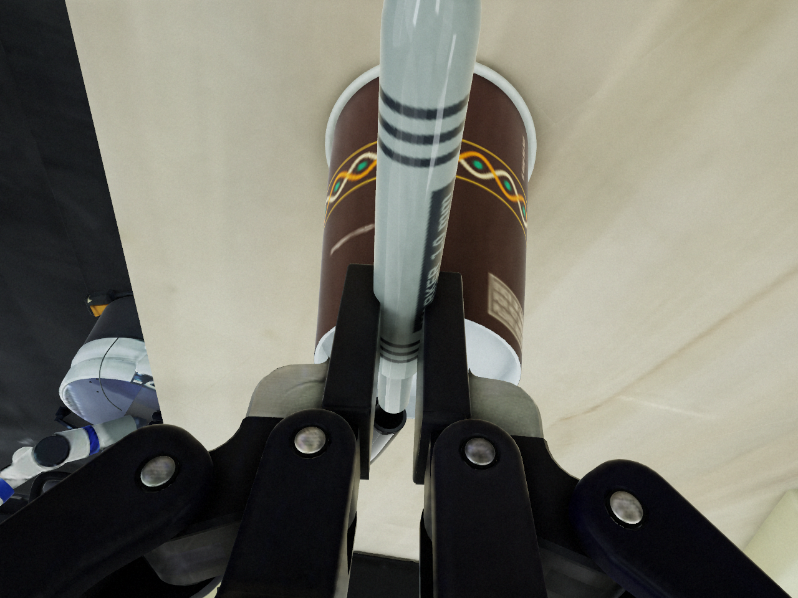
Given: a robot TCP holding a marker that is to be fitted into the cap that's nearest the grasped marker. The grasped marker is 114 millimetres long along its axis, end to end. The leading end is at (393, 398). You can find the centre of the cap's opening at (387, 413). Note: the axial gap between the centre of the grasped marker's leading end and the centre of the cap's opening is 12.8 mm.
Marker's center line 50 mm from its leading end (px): (402, 303)
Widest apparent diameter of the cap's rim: 33 px
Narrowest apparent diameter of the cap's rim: 29 px
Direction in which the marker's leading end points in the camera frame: [-0.05, 0.56, 0.83]
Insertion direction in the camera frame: [-0.30, 0.59, 0.75]
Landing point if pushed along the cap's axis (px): (381, 416)
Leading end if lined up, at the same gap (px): (400, 395)

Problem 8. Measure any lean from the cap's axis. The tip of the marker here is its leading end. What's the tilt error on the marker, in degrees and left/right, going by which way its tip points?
15° right

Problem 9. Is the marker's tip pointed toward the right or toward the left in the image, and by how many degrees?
Toward the right, 15°

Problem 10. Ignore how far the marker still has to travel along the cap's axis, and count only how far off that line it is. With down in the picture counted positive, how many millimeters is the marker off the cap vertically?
1.4 mm

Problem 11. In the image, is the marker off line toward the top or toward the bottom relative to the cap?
Toward the bottom

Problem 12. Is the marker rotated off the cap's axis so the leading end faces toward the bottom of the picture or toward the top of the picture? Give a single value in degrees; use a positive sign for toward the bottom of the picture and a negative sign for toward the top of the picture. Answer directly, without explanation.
-4

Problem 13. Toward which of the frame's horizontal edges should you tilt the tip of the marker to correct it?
Toward the bottom edge
